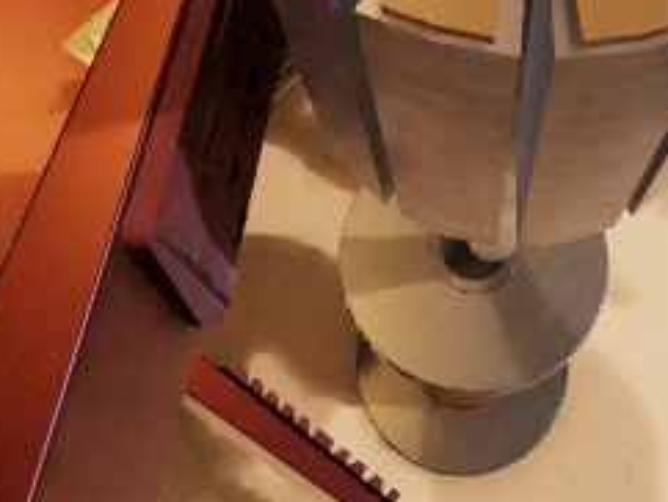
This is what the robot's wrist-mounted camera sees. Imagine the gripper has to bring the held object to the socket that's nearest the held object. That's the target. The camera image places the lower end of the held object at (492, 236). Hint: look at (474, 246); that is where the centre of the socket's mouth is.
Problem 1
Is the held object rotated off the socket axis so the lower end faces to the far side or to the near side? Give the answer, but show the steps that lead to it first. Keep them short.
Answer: If it were straight, the held object would be seen about 26° from end-on
It's seen about 15° from end-on
Its upper end leans 26 - 15 = 11° to the near side, so its lower end points to the far side
Answer: Far side

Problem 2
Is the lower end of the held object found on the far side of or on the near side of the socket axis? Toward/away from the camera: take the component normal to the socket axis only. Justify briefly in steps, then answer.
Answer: Lower end at (492, 236), socket at (474, 246)
Gap along the axis ≈ 8.9 mm
Pushed straight in, it lands at (489, 256)
Its miss has a component of 7.7 px to the near side
Scale that way ≈ 4.67 px/mm
Offset = 7.7 / 4.67 = 1.6 mm
Answer: Near side

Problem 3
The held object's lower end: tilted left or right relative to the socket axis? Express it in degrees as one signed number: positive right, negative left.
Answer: 1
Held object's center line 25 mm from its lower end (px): (496, 195)
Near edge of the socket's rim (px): (470, 279)
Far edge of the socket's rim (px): (478, 215)
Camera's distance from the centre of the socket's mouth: 17.5 cm
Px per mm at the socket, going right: 4.9
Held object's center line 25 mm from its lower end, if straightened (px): (501, 170)
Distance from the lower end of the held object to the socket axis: 3.7 mm
